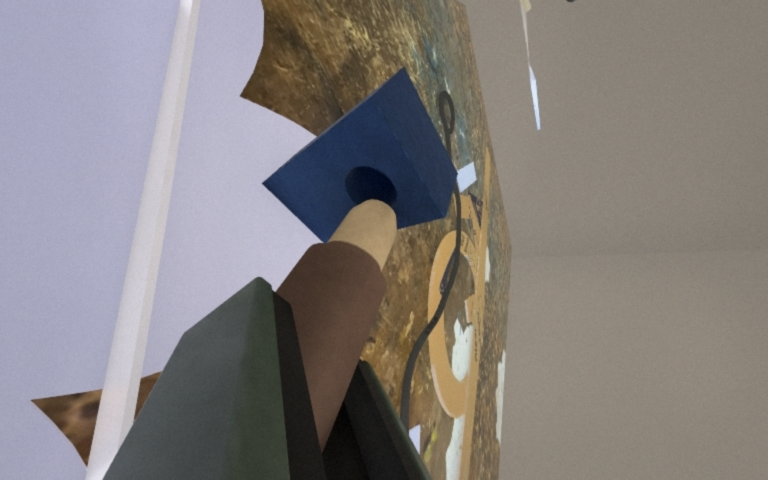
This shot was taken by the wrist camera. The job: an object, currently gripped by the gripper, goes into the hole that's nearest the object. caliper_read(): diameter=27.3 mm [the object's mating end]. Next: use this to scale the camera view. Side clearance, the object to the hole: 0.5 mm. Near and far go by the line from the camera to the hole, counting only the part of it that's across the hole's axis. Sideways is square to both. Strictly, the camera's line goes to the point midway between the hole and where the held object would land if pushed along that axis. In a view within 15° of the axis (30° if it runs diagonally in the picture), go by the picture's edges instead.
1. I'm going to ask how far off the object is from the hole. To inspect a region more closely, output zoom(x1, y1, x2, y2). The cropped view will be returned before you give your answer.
zoom(240, 110, 510, 380)
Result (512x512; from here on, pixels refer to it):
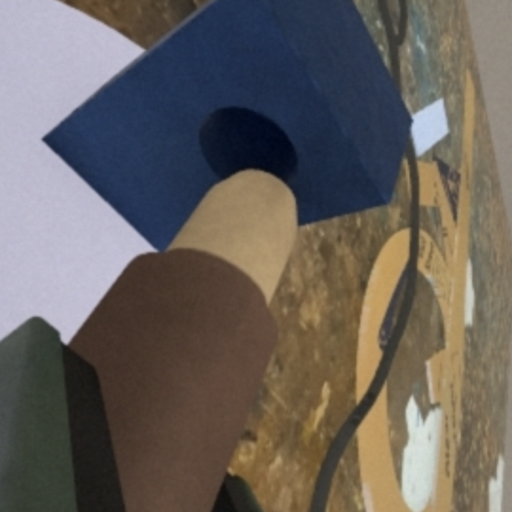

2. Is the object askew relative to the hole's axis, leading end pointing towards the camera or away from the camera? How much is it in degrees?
Towards, 1°
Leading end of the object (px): (263, 195)
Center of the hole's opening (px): (247, 154)
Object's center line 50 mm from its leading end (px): (165, 373)
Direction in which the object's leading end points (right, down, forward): [0.35, -0.73, 0.59]
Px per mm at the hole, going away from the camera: 2.7
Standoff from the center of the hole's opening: 10.5 mm
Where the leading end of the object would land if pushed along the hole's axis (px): (277, 170)
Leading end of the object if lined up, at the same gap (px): (231, 179)
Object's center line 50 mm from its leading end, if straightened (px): (166, 373)
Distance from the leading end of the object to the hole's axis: 9.1 mm
